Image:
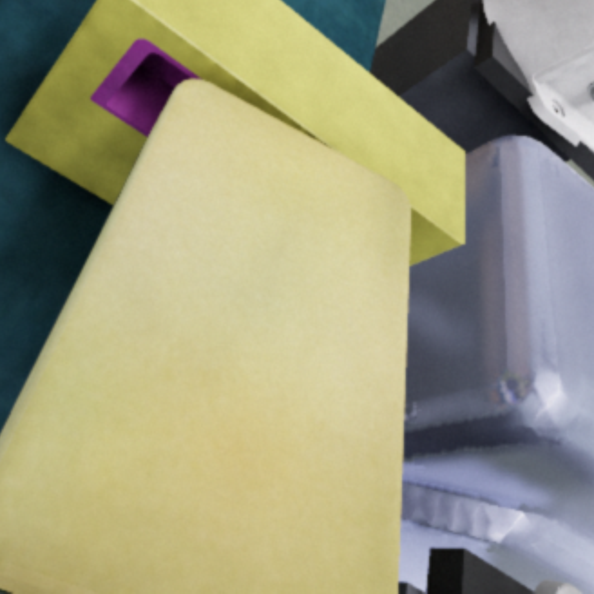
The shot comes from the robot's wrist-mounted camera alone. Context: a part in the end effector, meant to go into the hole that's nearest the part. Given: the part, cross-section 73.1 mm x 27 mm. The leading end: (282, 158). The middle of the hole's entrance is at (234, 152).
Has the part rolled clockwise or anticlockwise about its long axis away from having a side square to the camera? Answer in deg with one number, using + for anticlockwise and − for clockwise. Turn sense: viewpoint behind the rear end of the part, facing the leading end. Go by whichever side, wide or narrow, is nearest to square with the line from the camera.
-19
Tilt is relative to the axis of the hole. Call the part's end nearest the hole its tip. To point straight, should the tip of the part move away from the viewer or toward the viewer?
toward
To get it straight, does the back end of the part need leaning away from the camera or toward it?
Away from the camera
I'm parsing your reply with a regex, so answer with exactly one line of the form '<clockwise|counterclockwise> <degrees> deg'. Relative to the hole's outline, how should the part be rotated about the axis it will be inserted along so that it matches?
clockwise 10 deg
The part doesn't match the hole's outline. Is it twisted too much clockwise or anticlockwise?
anticlockwise
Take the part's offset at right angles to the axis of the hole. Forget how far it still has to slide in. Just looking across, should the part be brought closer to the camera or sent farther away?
farther away
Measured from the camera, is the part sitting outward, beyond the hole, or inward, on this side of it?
Inward
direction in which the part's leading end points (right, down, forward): [0.20, -0.69, 0.70]
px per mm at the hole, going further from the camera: 2.2
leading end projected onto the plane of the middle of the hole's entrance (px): (283, 152)
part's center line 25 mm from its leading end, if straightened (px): (263, 227)
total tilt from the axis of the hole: 3°
